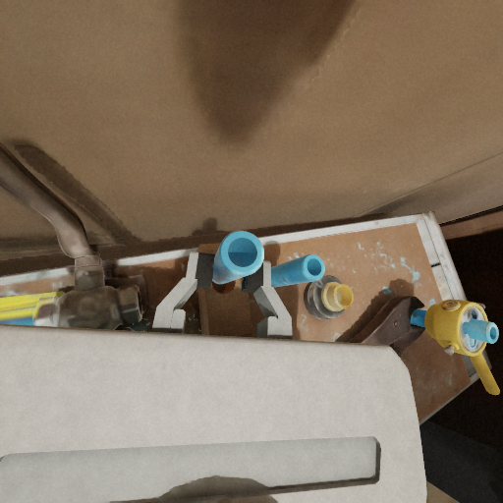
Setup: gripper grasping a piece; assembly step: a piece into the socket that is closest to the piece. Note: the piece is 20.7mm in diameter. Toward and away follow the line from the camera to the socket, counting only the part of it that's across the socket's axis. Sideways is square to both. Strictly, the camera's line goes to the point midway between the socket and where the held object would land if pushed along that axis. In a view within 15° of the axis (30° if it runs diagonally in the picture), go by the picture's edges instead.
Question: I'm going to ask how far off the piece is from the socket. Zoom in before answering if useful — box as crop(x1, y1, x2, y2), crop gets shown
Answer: crop(190, 240, 290, 340)
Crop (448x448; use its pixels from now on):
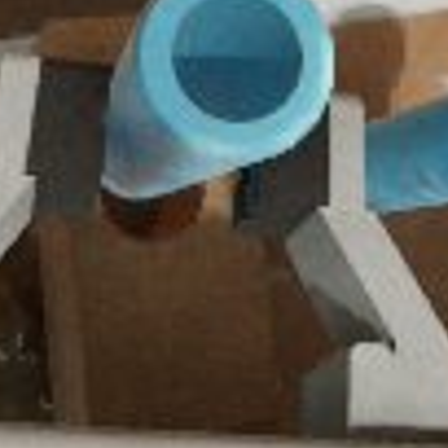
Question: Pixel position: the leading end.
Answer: (139, 145)
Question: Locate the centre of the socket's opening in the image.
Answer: (153, 187)
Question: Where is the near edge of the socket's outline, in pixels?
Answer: (104, 210)
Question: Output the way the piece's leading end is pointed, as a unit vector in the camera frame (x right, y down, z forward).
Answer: [-0.23, 0.18, 0.96]
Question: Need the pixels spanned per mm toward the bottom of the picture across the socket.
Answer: 5.1
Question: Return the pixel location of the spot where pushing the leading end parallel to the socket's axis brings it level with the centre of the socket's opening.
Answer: (135, 147)
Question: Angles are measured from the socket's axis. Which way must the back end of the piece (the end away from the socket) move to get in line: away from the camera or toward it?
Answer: Away from the camera
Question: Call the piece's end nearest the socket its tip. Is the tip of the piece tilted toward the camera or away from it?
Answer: away
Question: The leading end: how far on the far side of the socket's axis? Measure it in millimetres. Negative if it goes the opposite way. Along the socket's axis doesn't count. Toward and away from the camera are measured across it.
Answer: 0.0
